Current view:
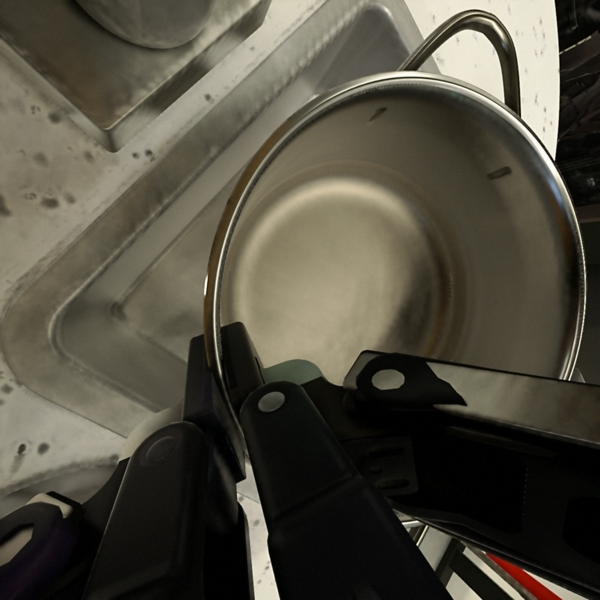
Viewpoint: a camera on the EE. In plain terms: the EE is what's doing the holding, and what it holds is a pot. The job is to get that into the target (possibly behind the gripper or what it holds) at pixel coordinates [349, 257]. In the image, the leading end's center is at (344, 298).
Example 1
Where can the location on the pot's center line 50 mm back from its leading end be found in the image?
(412, 307)

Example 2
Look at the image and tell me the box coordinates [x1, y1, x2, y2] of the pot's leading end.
[235, 187, 431, 403]

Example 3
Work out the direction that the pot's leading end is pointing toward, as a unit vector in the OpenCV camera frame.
[-0.30, -0.07, 0.95]

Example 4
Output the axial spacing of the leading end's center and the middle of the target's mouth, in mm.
14.1 mm

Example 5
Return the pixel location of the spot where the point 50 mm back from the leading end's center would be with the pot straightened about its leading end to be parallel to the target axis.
(431, 310)

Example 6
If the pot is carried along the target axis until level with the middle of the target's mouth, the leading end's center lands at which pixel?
(328, 295)

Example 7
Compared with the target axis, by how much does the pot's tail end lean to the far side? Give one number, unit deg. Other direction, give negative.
-9

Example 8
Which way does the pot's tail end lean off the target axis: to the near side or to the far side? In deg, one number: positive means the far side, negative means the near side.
-9

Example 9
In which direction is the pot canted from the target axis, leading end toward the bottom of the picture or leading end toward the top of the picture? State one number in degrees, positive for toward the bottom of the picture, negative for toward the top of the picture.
1

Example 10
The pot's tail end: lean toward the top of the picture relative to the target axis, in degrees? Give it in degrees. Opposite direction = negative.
1

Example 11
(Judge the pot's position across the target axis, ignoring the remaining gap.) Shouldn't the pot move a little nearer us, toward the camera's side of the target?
No
